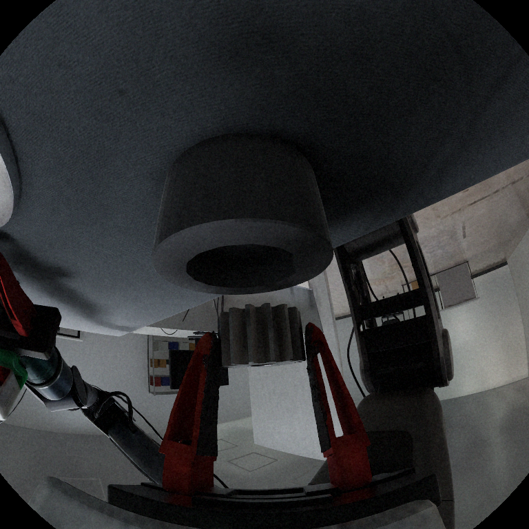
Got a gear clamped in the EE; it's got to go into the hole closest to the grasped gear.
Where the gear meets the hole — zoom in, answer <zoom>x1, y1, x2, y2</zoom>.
<zoom>150, 230, 350, 430</zoom>
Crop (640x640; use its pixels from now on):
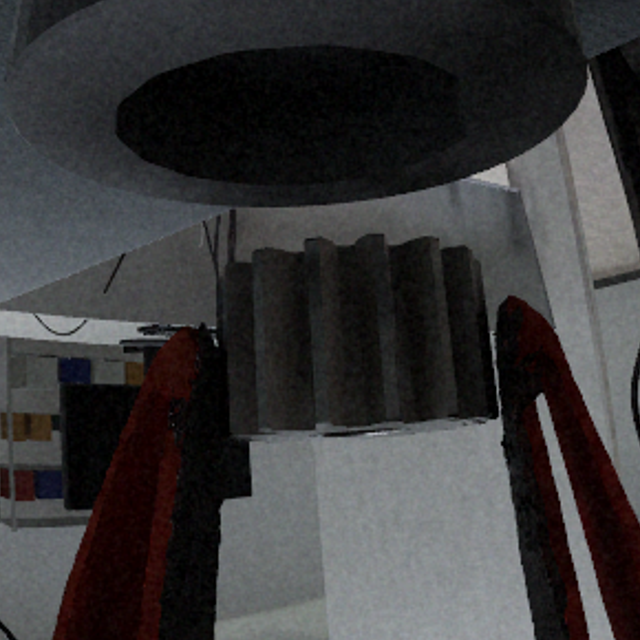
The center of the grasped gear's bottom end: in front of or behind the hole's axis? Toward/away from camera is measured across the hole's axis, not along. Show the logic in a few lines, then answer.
Leading end at [348, 275], hole at [298, 131]
Gap along the axis ≈ 11.3 mm
Pushed straight in, it lands at [343, 208]
Its miss has a component of 77.6 px away from the viewer
Scale that way ≈ 2.14 px/mm
Offset = 77.6 / 2.14 = 36.3 mm
So: Behind
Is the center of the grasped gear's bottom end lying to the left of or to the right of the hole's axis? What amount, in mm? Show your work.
Leading end at [348, 275], hole at [298, 131]
Gap along the axis ≈ 11.3 mm
Pushed straight in, it lands at [343, 208]
Its miss has a component of 39.8 px to the right
Scale that way ≈ 7.04 px/mm
Offset = 39.8 / 7.04 = 5.7 mm
So: 5.7 mm right
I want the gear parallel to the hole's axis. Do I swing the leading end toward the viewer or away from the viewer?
Toward
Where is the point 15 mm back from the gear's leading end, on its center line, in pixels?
[355, 366]
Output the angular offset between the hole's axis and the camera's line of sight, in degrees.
69
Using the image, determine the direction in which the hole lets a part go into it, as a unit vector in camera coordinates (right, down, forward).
[-0.08, -0.92, 0.38]
